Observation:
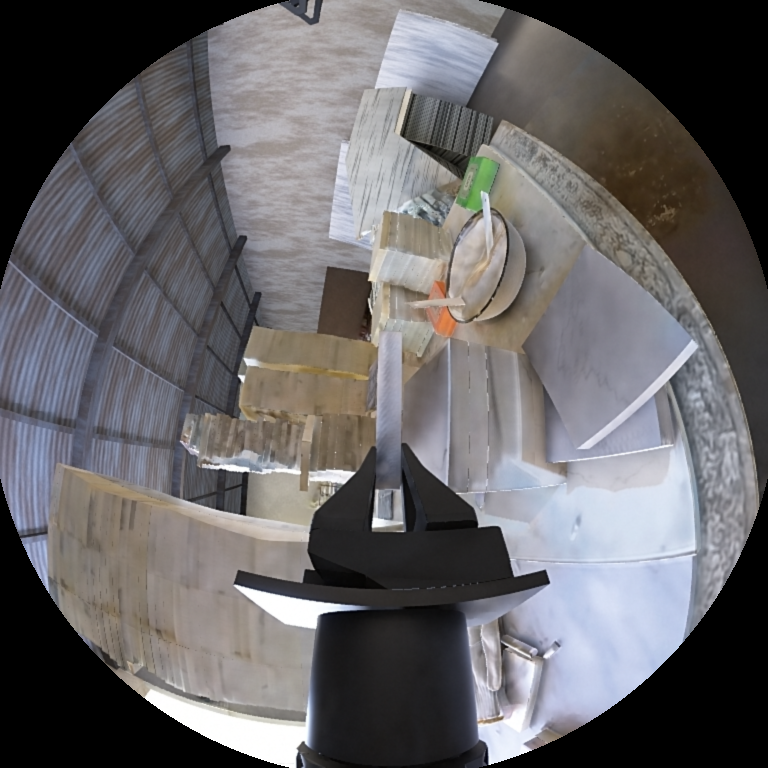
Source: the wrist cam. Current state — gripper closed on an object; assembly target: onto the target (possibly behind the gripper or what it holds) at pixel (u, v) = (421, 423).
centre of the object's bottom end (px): [396, 415]
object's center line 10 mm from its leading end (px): [383, 415]
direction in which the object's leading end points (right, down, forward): [1.00, 0.03, 0.02]
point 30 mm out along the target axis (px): [384, 420]

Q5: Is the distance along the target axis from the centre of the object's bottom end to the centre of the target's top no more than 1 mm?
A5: no
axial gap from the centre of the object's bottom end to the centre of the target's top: 21.4 mm
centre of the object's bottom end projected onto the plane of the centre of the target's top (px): [421, 418]
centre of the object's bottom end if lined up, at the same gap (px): [395, 421]

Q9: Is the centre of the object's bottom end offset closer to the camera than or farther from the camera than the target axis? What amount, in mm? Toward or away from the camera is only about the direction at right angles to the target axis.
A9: Unclear from this view: probably between 5.0 mm closer and 5.0 mm farther. A closer look or another angle would help.

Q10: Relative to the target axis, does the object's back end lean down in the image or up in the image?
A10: down

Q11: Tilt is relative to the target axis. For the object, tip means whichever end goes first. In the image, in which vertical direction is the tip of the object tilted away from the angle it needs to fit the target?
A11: Up

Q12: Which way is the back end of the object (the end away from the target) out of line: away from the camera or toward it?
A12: Away from the camera

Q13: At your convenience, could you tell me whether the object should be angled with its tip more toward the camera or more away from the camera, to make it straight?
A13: Away

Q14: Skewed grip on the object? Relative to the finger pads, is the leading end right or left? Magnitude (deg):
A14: right, 90°

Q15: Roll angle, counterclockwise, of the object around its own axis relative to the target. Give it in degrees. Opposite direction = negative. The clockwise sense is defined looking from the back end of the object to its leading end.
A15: -3

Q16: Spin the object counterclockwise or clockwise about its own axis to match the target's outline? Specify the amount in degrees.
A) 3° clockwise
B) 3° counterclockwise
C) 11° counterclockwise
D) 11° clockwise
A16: B
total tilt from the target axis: 12°
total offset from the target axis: 4.7 mm
